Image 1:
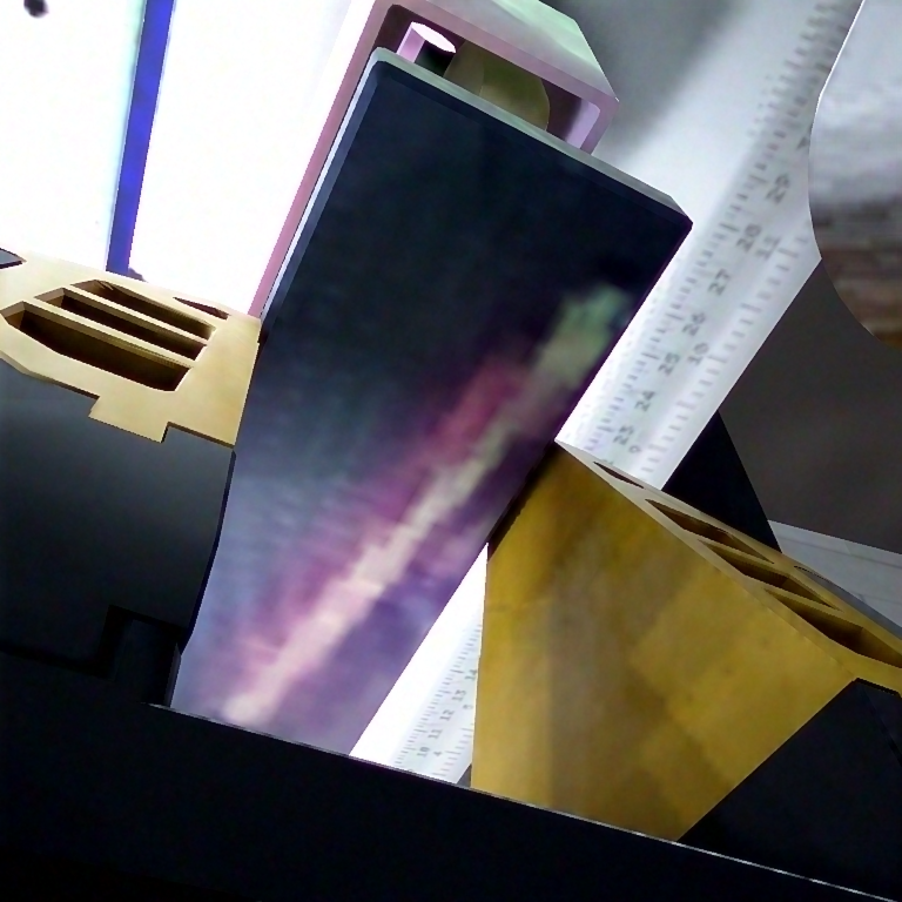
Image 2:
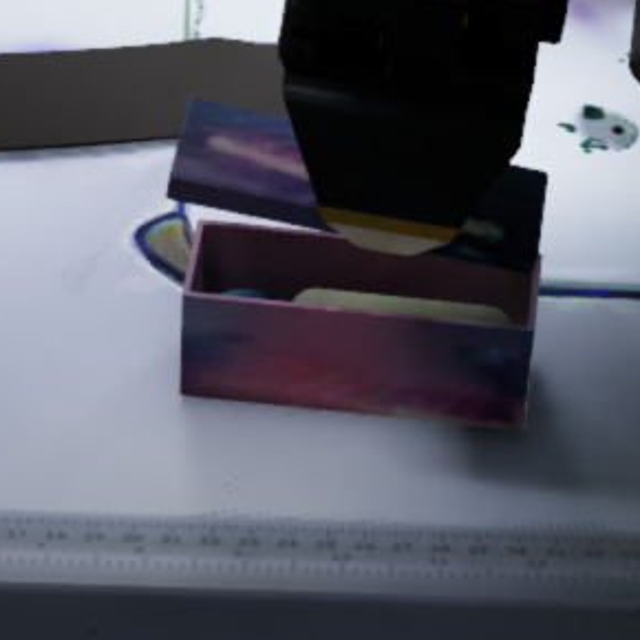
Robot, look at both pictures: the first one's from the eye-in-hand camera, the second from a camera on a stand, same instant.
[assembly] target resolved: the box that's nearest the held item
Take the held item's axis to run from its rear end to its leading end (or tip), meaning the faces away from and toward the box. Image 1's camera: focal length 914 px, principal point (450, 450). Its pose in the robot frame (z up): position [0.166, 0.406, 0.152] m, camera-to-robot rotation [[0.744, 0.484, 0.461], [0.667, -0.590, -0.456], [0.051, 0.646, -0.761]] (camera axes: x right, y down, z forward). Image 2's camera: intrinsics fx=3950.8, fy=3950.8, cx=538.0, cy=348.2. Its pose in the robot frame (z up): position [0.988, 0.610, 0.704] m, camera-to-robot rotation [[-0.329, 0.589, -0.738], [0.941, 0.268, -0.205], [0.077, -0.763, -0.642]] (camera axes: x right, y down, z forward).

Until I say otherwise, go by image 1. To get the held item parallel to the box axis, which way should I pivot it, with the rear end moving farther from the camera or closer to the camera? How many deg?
Farther, 7 deg

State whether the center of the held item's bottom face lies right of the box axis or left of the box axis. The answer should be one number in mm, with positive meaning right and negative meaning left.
-0.3

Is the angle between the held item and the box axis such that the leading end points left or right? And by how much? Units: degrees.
0 deg

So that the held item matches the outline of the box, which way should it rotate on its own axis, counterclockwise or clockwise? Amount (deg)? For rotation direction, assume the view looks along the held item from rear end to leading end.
Counterclockwise, 1 deg

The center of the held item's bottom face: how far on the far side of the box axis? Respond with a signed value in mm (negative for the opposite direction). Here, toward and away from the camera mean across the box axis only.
2.8

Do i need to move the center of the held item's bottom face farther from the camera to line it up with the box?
No
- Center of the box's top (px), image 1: (359, 342)
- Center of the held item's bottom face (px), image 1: (350, 475)
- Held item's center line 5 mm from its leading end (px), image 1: (349, 498)
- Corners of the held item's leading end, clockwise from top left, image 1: (376, 43), (678, 200), (334, 742), (105, 681)
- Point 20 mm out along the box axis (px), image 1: (355, 425)
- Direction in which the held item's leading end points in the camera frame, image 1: [-0.07, -0.55, 0.83]
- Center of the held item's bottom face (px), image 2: (357, 196)
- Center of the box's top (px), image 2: (363, 274)
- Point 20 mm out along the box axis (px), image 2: (366, 216)
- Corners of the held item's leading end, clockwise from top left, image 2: (185, 119), (543, 193), (533, 274), (165, 198)
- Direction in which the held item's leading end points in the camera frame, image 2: [-0.20, 0.77, 0.61]
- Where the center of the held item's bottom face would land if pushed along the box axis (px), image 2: (352, 275)
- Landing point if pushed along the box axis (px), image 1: (356, 357)

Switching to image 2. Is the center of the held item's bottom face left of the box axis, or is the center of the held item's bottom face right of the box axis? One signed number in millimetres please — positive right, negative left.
-2.8
